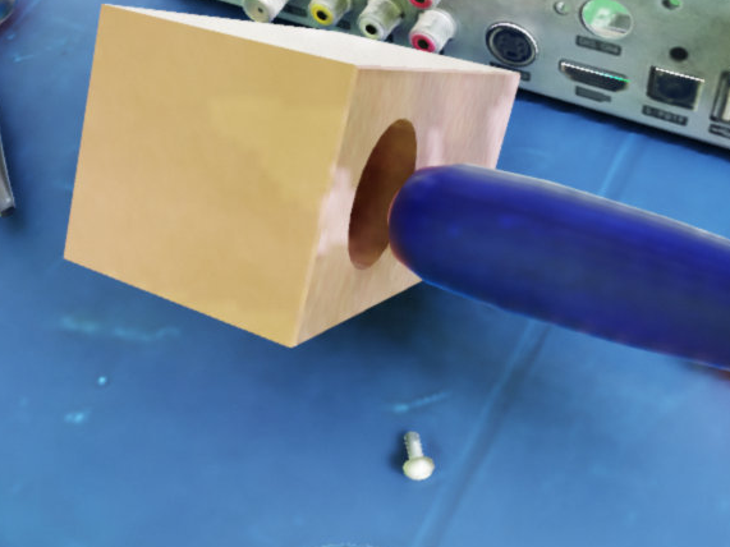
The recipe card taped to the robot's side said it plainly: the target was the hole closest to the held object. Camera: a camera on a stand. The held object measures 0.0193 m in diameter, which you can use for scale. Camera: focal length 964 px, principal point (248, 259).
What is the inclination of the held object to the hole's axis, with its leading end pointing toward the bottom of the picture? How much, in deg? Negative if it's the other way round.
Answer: 1

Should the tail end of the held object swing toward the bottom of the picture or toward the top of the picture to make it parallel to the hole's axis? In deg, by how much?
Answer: down, 1°

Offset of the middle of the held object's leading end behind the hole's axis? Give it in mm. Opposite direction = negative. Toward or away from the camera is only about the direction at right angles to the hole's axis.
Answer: 2

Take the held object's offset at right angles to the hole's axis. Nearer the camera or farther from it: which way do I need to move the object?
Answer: Nearer the camera.

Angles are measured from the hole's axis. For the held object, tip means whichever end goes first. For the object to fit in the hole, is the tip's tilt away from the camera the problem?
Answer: Yes

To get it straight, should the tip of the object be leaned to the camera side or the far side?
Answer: Lean it 9° to the camera side.
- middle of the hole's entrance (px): (383, 195)
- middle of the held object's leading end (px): (400, 210)
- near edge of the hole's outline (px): (357, 186)
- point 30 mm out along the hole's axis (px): (580, 254)
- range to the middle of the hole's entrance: 14.9 cm
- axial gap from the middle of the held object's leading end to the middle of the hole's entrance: 2 mm
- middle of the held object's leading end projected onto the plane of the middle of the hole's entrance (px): (386, 205)
